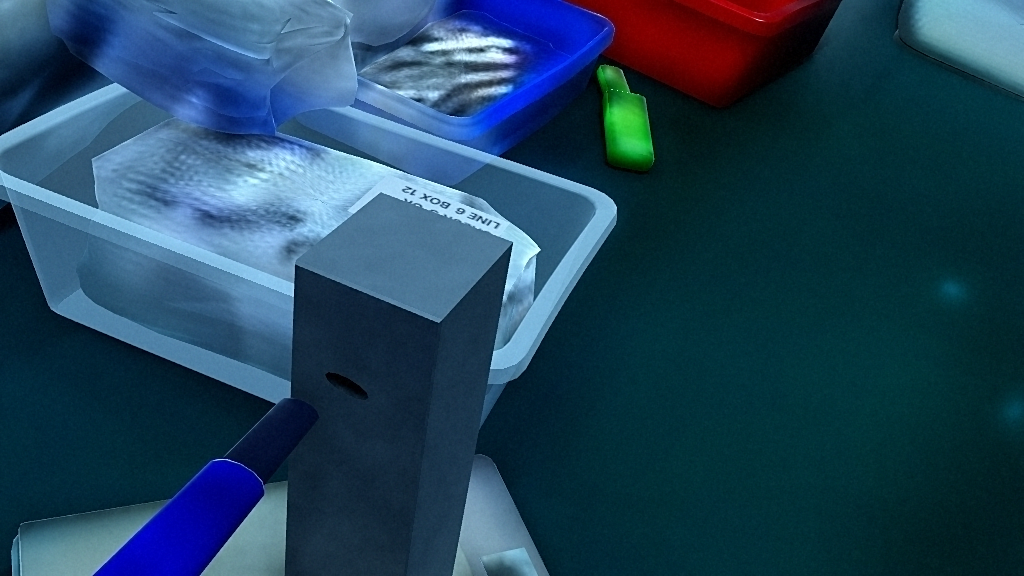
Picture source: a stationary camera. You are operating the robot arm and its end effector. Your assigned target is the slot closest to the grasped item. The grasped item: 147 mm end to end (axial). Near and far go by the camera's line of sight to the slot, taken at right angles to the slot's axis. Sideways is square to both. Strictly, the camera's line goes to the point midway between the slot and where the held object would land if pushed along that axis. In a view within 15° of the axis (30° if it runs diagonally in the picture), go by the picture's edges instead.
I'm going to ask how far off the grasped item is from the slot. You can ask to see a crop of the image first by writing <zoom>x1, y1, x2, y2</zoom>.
<zoom>170, 270, 470, 570</zoom>
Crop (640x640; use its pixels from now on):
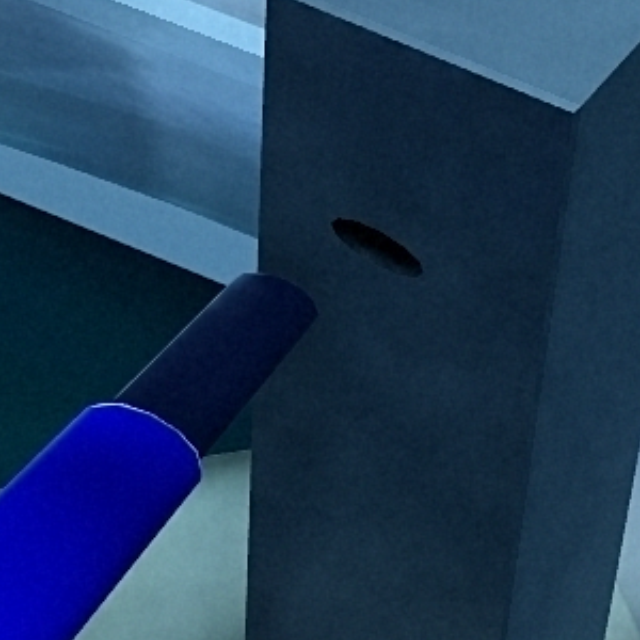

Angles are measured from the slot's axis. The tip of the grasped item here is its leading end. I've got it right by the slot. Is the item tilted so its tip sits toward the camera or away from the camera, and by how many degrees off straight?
Tip away from the camera, 5.0°

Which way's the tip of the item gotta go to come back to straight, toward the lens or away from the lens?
Toward

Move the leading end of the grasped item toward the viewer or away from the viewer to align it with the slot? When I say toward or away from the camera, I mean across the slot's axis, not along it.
away

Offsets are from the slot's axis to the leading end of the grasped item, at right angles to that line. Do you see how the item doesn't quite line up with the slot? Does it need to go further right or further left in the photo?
It needs to go further right.

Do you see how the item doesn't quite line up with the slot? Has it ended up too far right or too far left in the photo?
It's ended up too far left.

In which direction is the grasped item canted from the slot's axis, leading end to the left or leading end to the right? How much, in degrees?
left, 2.0°
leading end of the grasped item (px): [291, 281]
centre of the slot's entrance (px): [377, 247]
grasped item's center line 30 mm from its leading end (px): [61, 533]
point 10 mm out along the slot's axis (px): [308, 319]
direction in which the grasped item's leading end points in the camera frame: [0.33, -0.46, 0.83]

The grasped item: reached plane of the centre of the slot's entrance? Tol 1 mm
no
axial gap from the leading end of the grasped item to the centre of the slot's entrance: 10 mm
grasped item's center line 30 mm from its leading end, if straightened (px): [34, 539]
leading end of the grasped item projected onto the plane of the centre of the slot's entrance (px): [362, 209]
